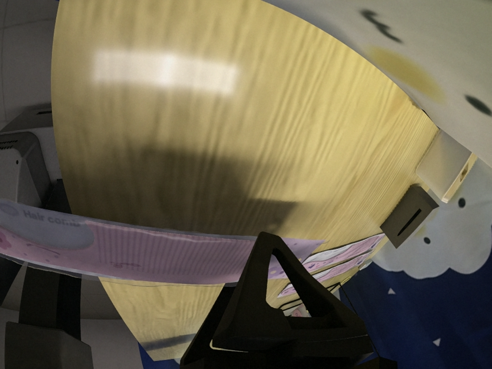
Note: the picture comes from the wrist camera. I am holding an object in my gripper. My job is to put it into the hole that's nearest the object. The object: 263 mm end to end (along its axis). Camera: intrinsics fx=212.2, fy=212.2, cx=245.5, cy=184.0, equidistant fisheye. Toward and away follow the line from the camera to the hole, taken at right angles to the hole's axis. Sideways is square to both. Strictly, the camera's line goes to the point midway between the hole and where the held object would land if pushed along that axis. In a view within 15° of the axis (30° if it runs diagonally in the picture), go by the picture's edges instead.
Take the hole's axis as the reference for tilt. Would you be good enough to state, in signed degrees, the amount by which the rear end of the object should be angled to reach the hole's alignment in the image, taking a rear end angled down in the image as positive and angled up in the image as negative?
+7°
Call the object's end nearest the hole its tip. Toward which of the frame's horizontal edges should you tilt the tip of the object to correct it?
Toward the top edge
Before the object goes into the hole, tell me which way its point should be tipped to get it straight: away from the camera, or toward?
Toward
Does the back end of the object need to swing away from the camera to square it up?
Yes
